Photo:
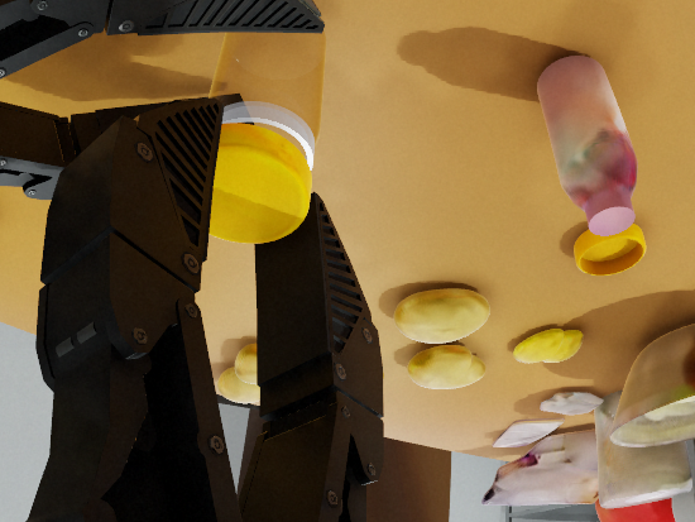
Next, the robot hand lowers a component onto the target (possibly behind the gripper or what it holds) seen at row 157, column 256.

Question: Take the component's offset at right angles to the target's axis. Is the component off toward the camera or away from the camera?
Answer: toward the camera

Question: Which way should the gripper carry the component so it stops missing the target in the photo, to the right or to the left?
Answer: It should carry it to the right.

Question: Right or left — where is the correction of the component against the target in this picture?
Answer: Right

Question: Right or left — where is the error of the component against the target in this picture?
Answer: Left

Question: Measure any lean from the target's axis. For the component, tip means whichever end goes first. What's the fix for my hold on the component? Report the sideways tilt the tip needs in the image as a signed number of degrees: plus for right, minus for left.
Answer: -2°

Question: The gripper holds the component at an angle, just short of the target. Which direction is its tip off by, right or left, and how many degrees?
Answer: Right, 2 degrees

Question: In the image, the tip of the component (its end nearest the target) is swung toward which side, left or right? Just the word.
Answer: right

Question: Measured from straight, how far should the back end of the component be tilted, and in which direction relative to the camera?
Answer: 7°, away from the camera

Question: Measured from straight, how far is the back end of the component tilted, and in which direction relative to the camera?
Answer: 7°, toward the camera

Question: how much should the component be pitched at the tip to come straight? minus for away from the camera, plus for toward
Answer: +7°
